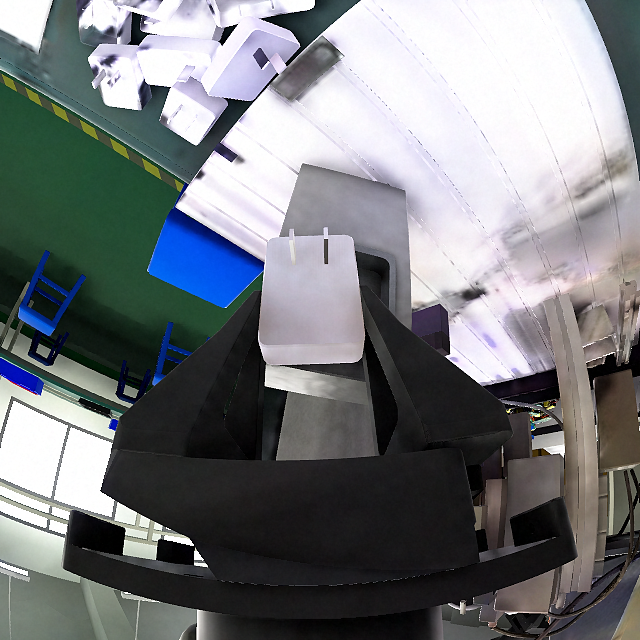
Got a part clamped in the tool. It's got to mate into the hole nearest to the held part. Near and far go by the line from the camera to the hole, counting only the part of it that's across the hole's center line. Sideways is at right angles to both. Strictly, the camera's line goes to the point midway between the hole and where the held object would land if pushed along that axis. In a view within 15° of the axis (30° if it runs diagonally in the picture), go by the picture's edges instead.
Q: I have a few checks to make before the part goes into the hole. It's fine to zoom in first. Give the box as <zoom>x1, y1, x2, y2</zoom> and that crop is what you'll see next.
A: <zoom>150, 180, 470, 500</zoom>
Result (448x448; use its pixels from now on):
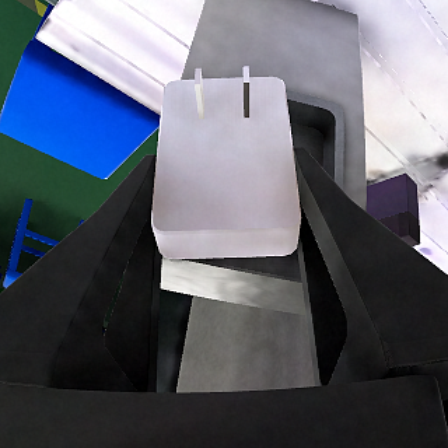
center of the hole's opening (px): [277, 160]
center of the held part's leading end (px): [226, 174]
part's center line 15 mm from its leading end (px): [224, 142]
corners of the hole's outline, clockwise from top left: [230, 85], [335, 111], [331, 250], [203, 224]
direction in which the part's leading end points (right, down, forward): [0.02, 0.53, 0.85]
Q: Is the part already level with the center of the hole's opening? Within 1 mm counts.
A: no
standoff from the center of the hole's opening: 11 mm
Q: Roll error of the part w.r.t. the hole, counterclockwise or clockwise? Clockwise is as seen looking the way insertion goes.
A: counterclockwise
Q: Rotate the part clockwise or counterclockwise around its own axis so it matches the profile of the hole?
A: clockwise
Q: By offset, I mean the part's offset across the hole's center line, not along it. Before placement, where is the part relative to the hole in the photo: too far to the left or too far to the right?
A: It's too far to the left.
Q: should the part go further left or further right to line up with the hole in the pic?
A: further right
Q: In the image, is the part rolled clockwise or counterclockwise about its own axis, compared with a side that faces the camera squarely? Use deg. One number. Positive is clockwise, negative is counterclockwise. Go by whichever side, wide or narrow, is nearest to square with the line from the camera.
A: 2
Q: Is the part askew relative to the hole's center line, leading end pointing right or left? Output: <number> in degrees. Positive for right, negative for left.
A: 13
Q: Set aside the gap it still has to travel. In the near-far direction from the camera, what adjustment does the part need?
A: Move it farther from the camera.
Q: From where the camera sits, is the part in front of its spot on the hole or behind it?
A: in front
